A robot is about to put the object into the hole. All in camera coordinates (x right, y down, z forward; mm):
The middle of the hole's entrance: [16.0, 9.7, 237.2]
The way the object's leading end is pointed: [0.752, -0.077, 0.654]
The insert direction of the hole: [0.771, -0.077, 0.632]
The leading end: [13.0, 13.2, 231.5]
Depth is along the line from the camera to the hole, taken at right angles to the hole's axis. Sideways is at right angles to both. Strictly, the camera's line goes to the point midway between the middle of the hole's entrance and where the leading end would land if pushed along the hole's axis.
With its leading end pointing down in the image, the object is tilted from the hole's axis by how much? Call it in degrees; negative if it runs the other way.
0

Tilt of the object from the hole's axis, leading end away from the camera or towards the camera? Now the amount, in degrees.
2° away

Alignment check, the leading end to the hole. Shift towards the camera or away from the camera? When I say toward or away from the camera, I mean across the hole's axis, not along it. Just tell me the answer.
Away

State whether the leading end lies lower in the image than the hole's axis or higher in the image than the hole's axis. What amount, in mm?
3.3 mm lower
